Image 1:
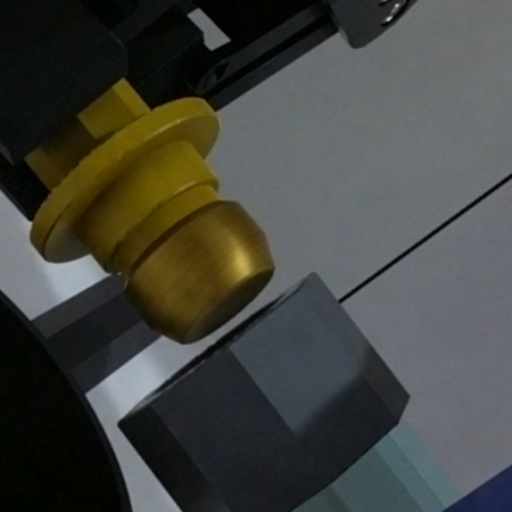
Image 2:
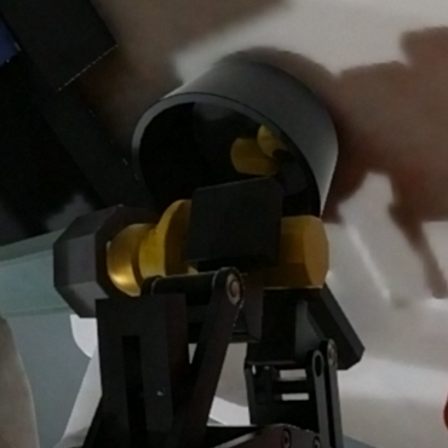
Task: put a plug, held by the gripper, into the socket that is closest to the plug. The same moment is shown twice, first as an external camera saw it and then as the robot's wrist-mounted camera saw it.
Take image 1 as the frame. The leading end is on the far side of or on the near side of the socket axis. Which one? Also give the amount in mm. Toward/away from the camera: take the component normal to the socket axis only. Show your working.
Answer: Image 1: leading end at (229, 307), socket at (215, 346)
Image 2: leading end at (124, 261), socket at (138, 260)
Let g be the gap along the axis, d the offset away from image 1's camera, and s the offset to the right in image 1
s ≈ 4.3 mm
In image 1 it looks 2.8 mm out along the axis: 1.0 g + 0.04 d = 2.8
In image 2 it looks -0.4 mm across the axis (down is positive): 0.62 d + 0.78 s = -0.4
Solving: g = 3.0 mm, d = -6.1 mm
=> 6.1 mm to the near side
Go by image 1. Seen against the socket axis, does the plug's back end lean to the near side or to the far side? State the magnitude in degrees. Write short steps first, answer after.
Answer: If it were straight, the plug would be seen about 88° from end-on
It's seen about 101° from end-on
Its back end leans 101 - 88 = 13° to the far side, so its leading end points to the near side
=> 13° to the far side
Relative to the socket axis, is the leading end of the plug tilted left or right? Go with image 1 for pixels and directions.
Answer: right
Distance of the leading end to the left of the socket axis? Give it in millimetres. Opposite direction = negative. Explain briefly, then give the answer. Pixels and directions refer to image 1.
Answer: Leading end at (229, 307), socket at (215, 346)
Gap along the axis ≈ 3.1 mm
Pushed straight in, it lands at (244, 327)
Its miss has a component of 34.7 px right
Scale that way ≈ 8.14 px/mm
Offset = 34.7 / 8.14 = 4.3 mm
=> -4.3
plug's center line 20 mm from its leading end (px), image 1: (128, 184)
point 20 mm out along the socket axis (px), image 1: (118, 218)
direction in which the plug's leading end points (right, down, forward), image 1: [0.62, 0.74, -0.26]
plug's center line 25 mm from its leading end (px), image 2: (208, 257)
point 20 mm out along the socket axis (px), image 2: (191, 250)
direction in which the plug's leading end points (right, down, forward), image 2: [-0.91, 0.09, 0.40]
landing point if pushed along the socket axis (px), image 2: (117, 262)
